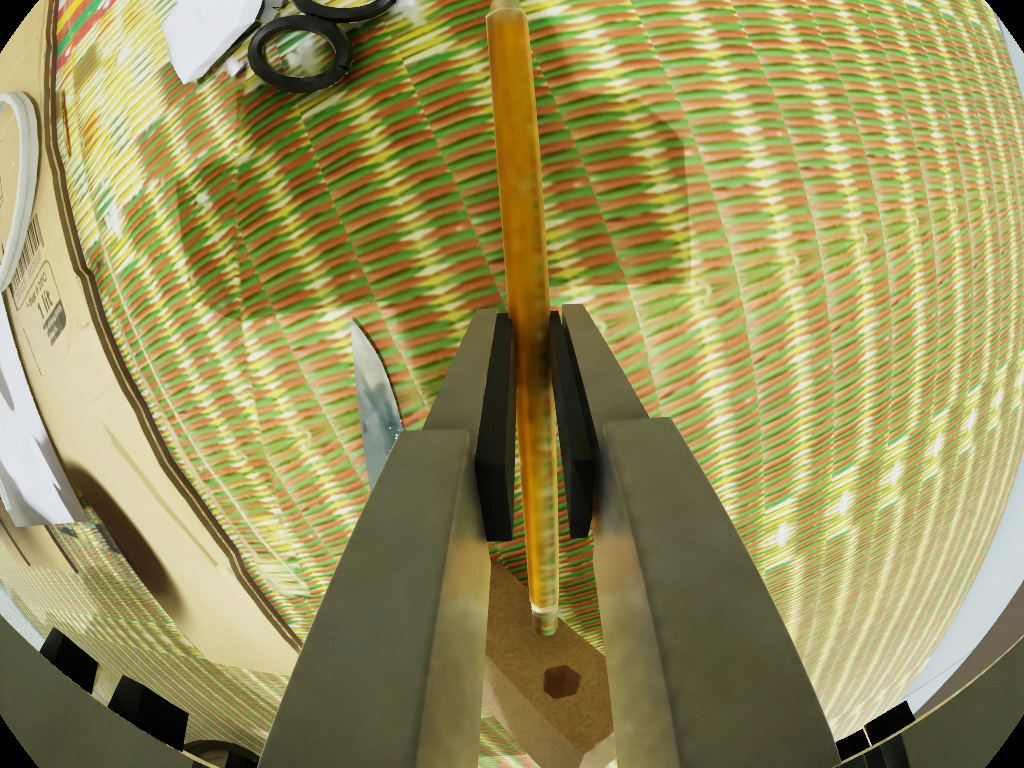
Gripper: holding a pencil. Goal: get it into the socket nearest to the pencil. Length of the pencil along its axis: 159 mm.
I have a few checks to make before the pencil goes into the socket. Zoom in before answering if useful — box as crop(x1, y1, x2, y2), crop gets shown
crop(450, 530, 620, 700)
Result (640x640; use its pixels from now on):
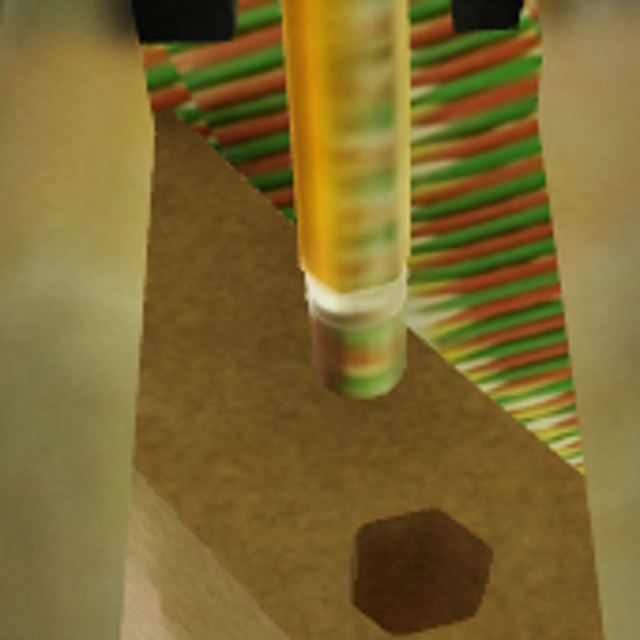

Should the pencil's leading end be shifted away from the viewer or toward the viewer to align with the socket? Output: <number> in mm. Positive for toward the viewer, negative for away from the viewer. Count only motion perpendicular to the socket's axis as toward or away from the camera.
4.6

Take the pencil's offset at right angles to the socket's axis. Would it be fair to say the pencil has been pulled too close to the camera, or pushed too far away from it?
pushed

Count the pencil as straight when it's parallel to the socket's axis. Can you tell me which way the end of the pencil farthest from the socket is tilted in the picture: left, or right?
Left

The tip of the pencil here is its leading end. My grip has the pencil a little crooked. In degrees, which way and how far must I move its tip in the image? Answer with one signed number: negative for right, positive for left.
3°

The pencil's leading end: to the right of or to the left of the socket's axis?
Left

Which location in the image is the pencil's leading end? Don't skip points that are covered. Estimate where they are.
(360, 372)

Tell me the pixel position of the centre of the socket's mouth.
(416, 570)

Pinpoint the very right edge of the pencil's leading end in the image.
(405, 373)

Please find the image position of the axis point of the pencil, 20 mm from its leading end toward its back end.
(353, 199)

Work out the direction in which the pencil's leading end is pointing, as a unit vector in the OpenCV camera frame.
[0.07, 0.94, 0.32]

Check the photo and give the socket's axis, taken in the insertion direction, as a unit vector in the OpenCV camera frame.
[0.02, 0.94, 0.35]

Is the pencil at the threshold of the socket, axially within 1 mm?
No

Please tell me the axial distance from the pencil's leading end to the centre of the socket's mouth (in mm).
23.3

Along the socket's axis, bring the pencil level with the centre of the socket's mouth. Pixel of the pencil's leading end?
(350, 522)

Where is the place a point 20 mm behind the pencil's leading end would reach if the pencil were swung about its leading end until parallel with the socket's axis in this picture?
(370, 202)
